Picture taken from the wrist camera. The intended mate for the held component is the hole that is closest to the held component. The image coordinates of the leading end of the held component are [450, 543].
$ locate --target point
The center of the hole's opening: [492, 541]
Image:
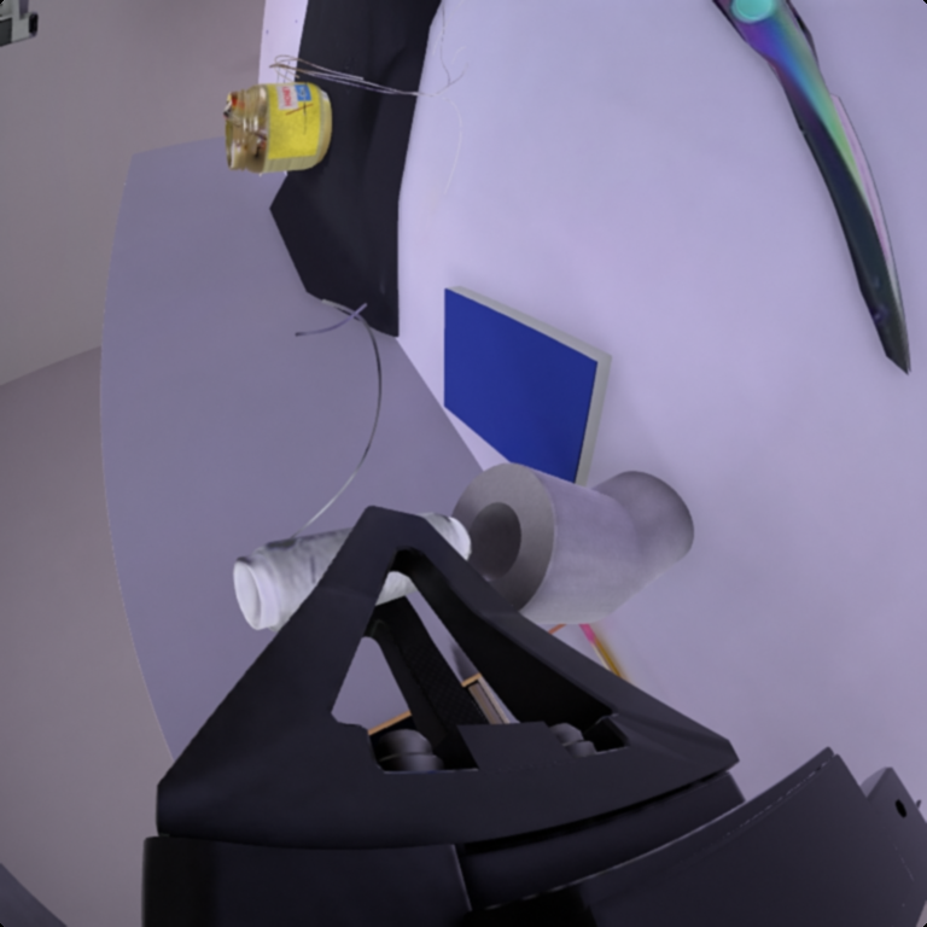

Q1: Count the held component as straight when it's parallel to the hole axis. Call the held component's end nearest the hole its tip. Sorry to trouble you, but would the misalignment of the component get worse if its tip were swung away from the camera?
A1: Yes
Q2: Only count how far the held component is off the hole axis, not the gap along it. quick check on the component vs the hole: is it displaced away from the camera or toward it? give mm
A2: away from the camera, 13 mm
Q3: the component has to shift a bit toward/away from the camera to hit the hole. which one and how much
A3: toward, 13 mm
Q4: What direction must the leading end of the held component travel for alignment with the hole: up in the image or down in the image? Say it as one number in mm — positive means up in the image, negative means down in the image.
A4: +3
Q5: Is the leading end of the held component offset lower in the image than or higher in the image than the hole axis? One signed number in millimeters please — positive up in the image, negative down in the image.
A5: -3
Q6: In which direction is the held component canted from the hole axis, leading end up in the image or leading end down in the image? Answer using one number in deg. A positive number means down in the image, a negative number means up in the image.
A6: -18
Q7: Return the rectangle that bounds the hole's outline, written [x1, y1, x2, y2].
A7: [466, 502, 521, 580]
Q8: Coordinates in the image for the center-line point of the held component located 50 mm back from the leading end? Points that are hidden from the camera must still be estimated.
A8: [282, 586]
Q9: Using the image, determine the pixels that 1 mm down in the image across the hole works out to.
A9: 4.0
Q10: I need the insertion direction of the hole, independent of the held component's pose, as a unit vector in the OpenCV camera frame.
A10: [0.78, 0.25, 0.58]
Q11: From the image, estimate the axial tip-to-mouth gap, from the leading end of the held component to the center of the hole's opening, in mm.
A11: 3 mm
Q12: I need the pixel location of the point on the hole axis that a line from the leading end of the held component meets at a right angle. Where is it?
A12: [483, 539]
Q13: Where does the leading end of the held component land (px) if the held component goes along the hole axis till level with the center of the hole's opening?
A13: [459, 544]
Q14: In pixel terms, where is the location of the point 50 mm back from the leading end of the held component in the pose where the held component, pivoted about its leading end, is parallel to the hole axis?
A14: [268, 504]
